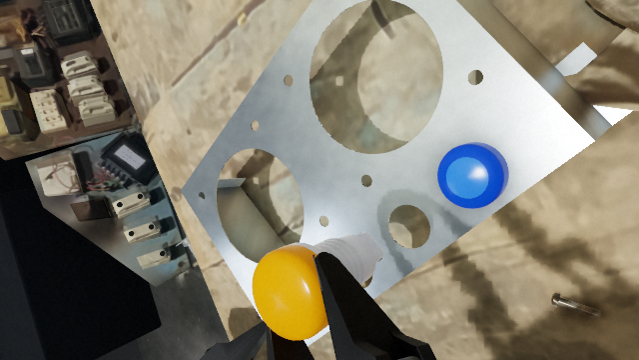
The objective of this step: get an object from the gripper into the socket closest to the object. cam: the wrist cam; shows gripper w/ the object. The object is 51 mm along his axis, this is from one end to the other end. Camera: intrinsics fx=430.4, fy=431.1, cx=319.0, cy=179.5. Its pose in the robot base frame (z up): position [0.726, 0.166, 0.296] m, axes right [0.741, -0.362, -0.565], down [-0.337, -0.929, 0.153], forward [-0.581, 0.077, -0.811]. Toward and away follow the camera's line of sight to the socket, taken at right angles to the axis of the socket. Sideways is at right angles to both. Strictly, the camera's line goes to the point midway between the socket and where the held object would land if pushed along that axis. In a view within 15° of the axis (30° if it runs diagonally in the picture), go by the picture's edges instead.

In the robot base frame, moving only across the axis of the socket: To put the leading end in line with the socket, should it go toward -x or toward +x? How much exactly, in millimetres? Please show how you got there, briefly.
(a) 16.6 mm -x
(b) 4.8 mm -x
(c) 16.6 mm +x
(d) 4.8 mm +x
Move toward the bottom of the picture ≈ 0.3 mm, along [0.21, -0.98, 0.00]
Move further from the camera ≈ 5.0 mm, along [-0.98, -0.21, 0.00]
x: 0.3 × 0.21 + 5.0 × -0.98 = -4.8 mm
Answer: b
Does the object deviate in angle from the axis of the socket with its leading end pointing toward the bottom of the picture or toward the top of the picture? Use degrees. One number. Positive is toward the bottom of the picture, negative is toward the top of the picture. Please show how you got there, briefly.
Leading end at x=366, y=251
50 mm back along its center line: x=279, y=299
If it were straight, that would be at x=282, y=302
The difference has a component of 3.7 px toward the top of the picture
At about 3.58 px/mm, that's 3.7 / 3.58 = 1.0 mm
Its back end leans asin(1.0 / 50) = 1° that way, so its leading end points toward the bottom of the picture
Answer: 1
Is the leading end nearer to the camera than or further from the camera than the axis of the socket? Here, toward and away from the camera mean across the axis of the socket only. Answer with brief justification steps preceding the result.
Leading end at x=366, y=251, socket at x=408, y=226
Gap along the axis ≈ 49.5 mm
Pushed straight in, it lands at x=416, y=221
Its miss has a component of 9.5 px nearer to the camera
Scale that way ≈ 1.89 px/mm
Offset = 9.5 / 1.89 = 5.0 mm
Answer: Nearer
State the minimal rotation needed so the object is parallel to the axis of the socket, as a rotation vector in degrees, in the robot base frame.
[1, 1, 0]
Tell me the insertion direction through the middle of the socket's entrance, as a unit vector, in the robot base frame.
[0.00, 0.00, -1.00]
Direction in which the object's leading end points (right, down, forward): [0.58, -0.14, 0.80]
